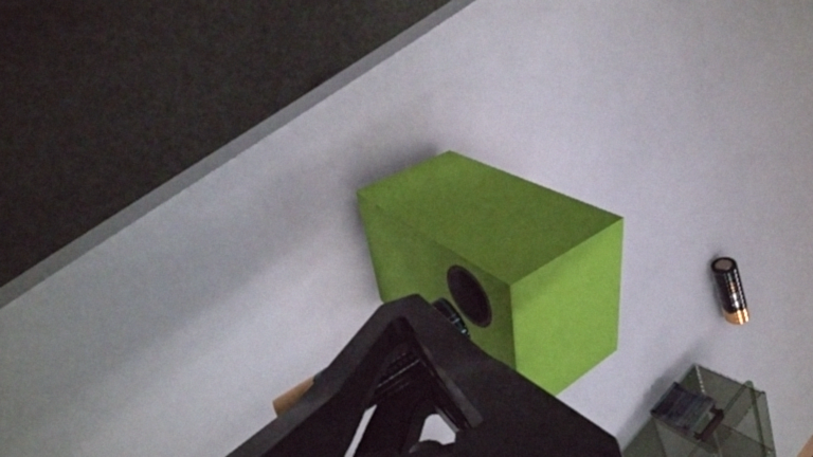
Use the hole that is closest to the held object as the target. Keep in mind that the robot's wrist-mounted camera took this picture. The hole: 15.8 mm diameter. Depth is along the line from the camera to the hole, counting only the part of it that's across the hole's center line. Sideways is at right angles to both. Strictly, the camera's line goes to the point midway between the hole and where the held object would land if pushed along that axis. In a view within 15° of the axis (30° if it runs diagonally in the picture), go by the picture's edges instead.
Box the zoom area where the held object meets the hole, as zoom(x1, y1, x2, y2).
zoom(380, 210, 550, 380)
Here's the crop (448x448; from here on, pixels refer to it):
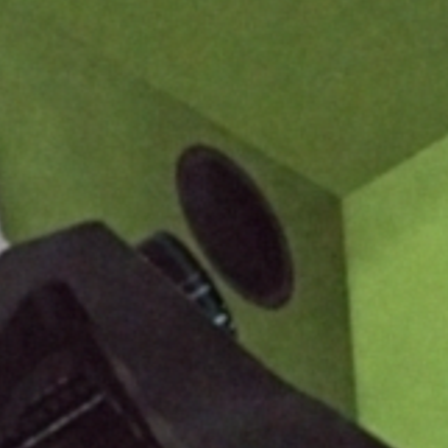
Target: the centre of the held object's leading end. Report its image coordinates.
(200, 287)
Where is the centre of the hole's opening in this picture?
(232, 227)
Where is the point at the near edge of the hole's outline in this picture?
(263, 207)
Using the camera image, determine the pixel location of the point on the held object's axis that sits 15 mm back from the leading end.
(71, 370)
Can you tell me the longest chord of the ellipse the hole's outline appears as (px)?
156 px
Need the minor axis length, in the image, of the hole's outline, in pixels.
70 px
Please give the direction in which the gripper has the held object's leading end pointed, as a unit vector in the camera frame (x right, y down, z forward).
[0.84, -0.48, 0.24]
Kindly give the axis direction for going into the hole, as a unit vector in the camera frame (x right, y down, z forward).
[0.82, -0.40, 0.42]
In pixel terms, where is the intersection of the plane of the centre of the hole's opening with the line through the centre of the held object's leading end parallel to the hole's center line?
(264, 249)
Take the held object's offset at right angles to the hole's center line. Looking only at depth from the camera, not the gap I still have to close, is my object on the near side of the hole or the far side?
It's on the near side.
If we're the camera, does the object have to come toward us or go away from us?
away from us
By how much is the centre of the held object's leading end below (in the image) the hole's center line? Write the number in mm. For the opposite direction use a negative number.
3
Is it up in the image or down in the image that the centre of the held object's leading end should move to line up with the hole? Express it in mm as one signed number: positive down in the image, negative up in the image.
-3
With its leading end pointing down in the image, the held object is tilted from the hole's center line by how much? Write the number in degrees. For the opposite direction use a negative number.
-1.3
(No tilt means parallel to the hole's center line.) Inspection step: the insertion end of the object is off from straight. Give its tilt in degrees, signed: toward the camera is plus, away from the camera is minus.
11.1°
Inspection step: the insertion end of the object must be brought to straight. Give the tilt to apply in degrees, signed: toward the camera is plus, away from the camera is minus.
-11.1°
